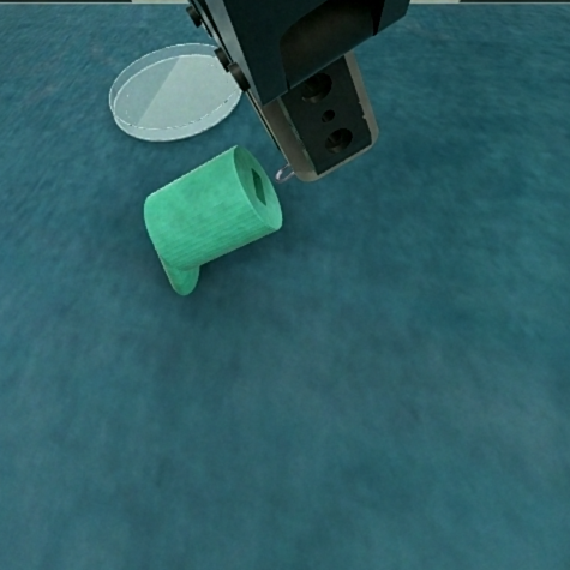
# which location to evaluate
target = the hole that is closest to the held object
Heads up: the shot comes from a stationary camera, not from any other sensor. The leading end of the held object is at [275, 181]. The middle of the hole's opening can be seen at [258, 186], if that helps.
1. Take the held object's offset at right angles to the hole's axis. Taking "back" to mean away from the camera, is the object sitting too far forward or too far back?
too far forward

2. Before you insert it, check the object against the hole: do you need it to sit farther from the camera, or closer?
Farther

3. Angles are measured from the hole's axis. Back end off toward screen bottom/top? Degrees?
Toward screen top, 12°

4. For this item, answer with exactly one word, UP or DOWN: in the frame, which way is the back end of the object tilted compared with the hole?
UP

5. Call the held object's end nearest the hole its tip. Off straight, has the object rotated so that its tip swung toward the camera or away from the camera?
Toward the camera

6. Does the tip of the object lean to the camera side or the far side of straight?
It leans to the camera side, by 7°.

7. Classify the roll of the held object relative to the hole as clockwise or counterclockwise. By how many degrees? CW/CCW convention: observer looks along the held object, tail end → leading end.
clockwise, 21°

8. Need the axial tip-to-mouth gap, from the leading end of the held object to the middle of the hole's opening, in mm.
6.4 mm

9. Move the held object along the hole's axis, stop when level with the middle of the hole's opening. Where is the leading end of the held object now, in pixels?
[255, 191]

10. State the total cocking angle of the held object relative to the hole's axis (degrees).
14°
